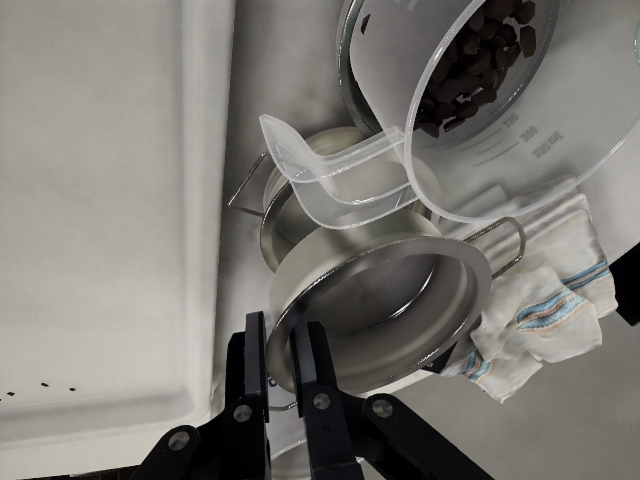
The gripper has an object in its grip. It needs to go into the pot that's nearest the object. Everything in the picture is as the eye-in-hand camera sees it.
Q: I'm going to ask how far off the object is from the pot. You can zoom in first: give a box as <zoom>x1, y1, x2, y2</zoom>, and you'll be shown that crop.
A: <zoom>130, 100, 440, 410</zoom>
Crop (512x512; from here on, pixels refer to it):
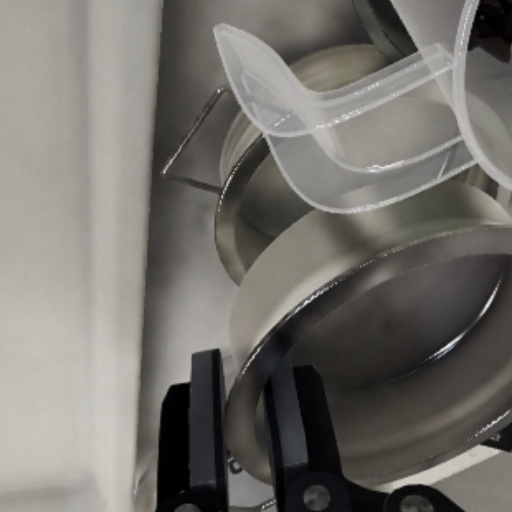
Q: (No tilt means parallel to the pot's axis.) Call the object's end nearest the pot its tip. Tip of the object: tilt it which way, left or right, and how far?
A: 4.8° to the right
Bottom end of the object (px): (375, 297)
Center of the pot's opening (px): (370, 218)
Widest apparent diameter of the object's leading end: 302 px
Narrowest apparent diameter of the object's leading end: 188 px
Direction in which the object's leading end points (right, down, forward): [-0.31, -0.63, 0.72]
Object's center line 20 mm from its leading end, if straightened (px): (398, 355)
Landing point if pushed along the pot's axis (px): (345, 226)
